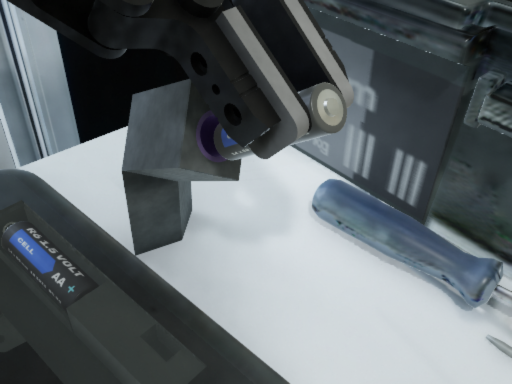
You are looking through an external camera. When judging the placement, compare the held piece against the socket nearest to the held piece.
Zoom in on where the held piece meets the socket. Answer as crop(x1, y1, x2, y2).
crop(170, 40, 360, 230)
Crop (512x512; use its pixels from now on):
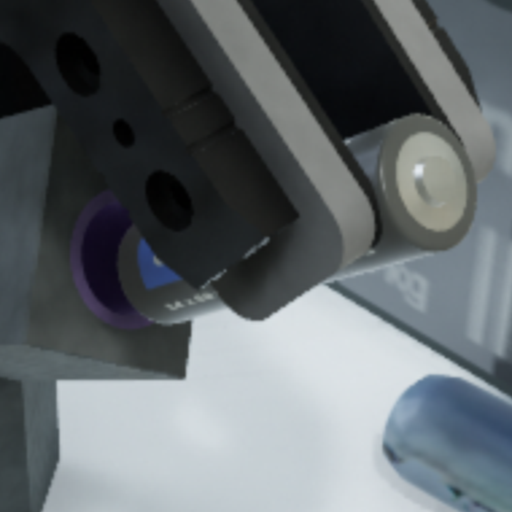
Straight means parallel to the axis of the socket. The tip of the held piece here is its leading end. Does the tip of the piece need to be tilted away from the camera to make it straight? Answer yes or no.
no
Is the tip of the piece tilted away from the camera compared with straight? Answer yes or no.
yes
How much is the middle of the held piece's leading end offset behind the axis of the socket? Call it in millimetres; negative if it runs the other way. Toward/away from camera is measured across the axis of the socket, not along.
1.3
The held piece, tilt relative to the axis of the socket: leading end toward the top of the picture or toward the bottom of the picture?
down
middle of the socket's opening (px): [128, 258]
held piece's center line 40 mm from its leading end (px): [374, 200]
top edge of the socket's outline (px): [121, 200]
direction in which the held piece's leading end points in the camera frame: [-0.60, 0.10, 0.79]
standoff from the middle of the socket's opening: 4.7 mm
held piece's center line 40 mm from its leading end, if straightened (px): [395, 246]
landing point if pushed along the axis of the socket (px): [138, 273]
